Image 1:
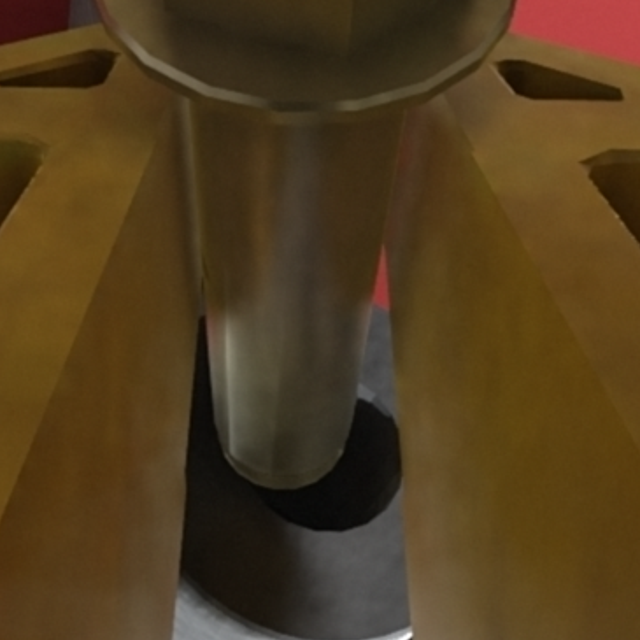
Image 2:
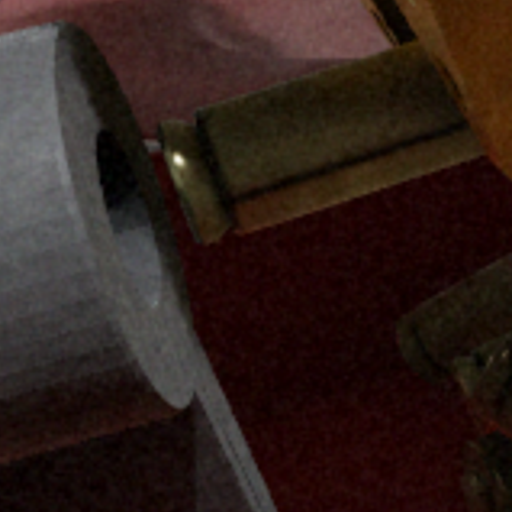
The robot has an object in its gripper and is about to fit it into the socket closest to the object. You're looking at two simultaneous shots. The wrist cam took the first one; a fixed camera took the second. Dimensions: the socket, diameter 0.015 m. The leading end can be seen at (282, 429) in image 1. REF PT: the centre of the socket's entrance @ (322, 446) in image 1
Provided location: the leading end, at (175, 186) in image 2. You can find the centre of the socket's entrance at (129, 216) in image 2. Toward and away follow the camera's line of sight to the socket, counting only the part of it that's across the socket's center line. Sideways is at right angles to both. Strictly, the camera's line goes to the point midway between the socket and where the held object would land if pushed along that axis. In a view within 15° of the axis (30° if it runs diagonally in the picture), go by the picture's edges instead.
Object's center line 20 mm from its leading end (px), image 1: (287, 310)
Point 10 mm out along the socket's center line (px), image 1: (353, 398)
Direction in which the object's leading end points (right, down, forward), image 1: [-0.02, 0.58, 0.81]
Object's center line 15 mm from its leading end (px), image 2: (348, 130)
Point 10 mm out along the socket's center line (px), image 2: (250, 184)
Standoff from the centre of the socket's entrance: 3.4 mm
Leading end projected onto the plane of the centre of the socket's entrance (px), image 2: (134, 197)
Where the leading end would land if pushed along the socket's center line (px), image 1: (274, 445)
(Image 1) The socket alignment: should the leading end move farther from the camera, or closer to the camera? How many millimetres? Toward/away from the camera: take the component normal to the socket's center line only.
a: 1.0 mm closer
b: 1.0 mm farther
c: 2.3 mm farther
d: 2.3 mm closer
c
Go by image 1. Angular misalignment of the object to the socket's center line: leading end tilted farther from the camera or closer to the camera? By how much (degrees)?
6 deg farther
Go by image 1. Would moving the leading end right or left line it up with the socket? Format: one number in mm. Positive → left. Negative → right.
-3.7
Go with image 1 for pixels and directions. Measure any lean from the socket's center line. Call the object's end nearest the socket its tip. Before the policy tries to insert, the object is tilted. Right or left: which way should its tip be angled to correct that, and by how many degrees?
Left, 10 degrees
